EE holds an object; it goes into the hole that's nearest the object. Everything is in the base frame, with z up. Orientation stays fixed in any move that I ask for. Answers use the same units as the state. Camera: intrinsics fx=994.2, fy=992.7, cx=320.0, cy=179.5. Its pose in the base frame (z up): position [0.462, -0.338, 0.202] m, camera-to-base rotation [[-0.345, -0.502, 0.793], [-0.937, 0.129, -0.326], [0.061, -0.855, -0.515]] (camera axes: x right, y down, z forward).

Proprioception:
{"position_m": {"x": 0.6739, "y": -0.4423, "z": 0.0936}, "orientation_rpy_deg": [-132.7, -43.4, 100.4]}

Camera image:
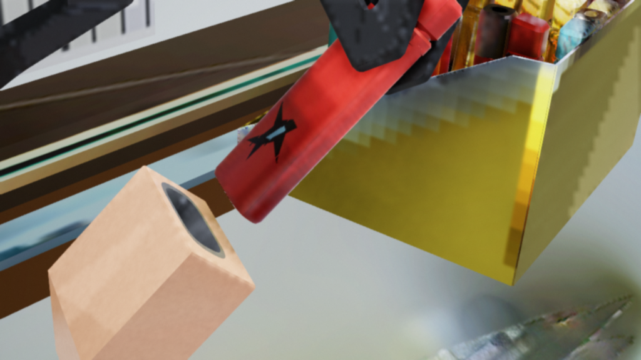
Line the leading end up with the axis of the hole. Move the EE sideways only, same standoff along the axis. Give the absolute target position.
{"x": 0.6712, "y": -0.4372, "z": 0.0983}
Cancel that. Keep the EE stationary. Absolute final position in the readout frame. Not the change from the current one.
{"x": 0.6739, "y": -0.4423, "z": 0.0936}
